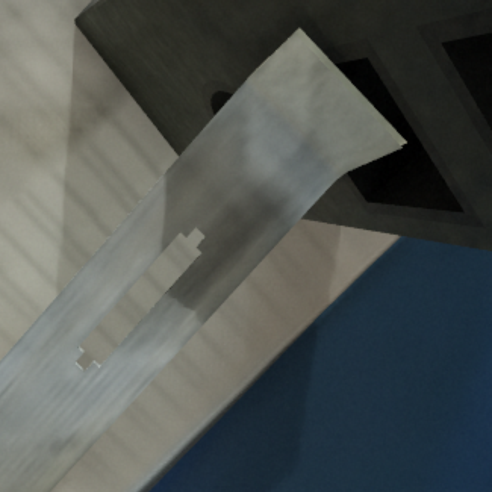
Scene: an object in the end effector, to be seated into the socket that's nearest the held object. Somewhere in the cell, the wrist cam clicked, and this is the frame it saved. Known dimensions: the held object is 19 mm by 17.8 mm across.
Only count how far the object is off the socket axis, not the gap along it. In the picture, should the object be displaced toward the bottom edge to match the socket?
Yes
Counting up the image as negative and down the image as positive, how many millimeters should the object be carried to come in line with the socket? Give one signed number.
+7 mm
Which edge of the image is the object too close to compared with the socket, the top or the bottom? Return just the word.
top
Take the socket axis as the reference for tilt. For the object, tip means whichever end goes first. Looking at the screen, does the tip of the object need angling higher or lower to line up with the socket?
Lower
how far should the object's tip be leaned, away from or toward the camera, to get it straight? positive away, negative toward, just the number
-4°
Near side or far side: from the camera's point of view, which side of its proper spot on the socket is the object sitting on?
Near side
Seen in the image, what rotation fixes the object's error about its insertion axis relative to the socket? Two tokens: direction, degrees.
clockwise 13
